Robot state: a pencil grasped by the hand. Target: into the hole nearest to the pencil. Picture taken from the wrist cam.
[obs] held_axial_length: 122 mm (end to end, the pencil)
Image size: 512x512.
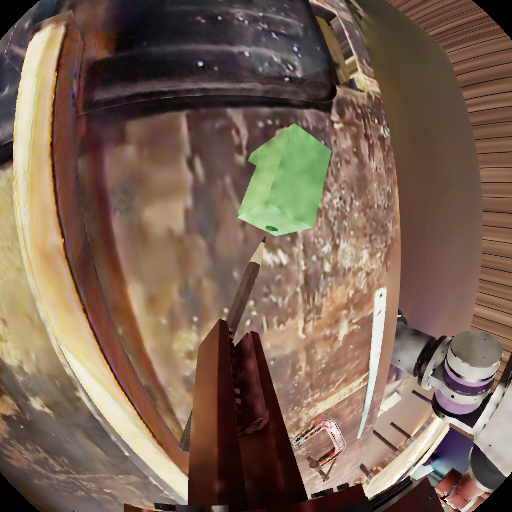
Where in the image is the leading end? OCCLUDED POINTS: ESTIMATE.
(265,236)
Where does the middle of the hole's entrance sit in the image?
(271,228)
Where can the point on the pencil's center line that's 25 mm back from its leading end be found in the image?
(248,280)
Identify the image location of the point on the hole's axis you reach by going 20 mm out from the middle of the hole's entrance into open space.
(260,262)
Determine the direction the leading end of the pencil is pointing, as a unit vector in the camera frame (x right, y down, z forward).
[0.34, -0.89, 0.30]
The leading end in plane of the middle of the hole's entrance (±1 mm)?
No
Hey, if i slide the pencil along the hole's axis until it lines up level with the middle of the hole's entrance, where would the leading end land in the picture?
(268,226)
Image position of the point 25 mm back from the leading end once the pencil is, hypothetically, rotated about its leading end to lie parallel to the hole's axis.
(250,281)
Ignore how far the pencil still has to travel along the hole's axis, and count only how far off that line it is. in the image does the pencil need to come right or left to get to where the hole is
right
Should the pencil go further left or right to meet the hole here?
right
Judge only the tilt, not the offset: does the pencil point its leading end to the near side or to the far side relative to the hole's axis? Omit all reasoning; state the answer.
Far side
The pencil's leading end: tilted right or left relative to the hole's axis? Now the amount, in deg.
2 degrees right
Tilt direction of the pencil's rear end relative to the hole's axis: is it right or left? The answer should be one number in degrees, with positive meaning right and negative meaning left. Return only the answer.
-2
